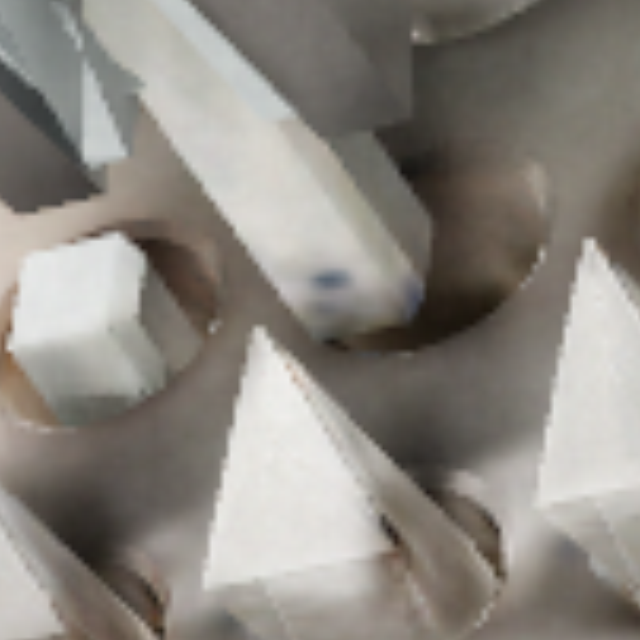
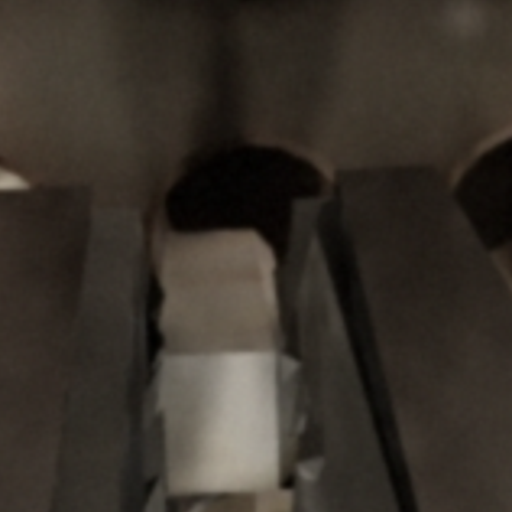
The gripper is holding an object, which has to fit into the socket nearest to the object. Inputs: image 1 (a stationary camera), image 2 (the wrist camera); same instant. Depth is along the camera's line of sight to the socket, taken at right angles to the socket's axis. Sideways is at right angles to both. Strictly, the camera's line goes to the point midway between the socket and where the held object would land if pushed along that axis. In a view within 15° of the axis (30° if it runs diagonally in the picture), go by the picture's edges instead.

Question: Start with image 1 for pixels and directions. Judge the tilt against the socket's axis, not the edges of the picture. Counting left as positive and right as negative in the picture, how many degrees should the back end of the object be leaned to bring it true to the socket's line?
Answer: -2°
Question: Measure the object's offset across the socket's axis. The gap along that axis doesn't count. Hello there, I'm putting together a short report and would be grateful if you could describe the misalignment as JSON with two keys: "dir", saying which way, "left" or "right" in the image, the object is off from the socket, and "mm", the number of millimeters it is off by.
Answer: {"dir": "left", "mm": 2.6}
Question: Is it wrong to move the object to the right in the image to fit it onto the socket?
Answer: No
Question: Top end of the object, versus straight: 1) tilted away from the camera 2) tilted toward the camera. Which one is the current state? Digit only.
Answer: 2
